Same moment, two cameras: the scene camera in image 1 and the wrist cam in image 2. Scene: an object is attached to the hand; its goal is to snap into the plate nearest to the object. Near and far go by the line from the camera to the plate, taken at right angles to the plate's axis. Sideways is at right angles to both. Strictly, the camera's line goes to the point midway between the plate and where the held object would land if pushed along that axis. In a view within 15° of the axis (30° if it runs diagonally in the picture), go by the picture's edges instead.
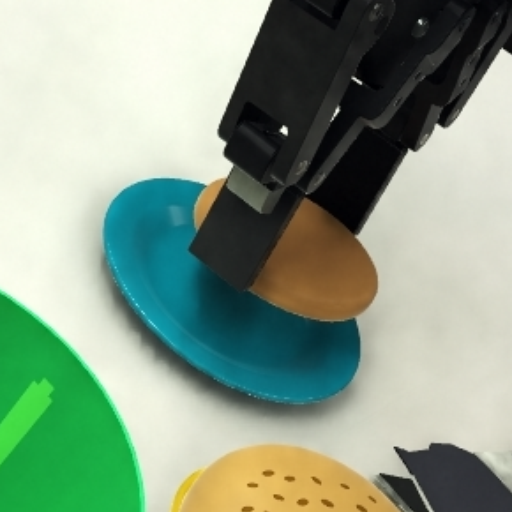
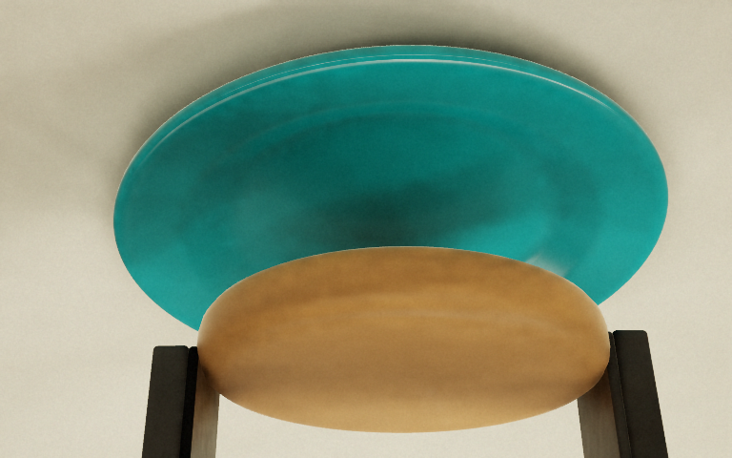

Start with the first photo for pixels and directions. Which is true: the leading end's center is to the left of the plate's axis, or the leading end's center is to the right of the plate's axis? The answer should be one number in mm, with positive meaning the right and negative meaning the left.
+6.3
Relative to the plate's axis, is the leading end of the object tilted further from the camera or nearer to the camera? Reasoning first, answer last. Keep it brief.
If it were straight, the object would be seen about 59° from end-on
It's seen about 63° from end-on
Its tail end leans 63 - 59 = 4° further from the camera, so its leading end points nearer to the camera
So: Nearer
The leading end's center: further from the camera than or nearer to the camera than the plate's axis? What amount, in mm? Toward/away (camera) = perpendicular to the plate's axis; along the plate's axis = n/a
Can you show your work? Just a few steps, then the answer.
The first photo: leading end at [279, 258], plate at [236, 281]
The second photo: leading end at [400, 328], plate at [393, 255]
Let g be the gap along the axis, d the offset away from the first photo's camera, and s the offset to the right in the first photo
s ≈ 6.3 mm
In the first photo it looks 14.8 mm out along the axis: 0.84 g + 0.54 d = 14.8
In the second photo it looks 0.5 mm across the axis (right is positive): -0.98 d - 0.18 s = 0.5
Solving: g = 18.7 mm, d = -1.7 mm
So: Nearer, 1.7 mm
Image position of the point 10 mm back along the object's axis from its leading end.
[294, 234]
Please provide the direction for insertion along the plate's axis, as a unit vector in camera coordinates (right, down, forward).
[-0.49, 0.68, 0.54]
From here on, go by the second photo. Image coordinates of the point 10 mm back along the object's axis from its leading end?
[401, 386]
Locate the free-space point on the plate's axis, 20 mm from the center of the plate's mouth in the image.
[399, 352]
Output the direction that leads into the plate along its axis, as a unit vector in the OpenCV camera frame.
[-0.03, -0.82, 0.57]
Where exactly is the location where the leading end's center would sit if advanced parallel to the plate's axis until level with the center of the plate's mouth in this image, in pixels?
[394, 236]
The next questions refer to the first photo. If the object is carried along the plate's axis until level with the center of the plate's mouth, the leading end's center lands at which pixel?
[249, 295]
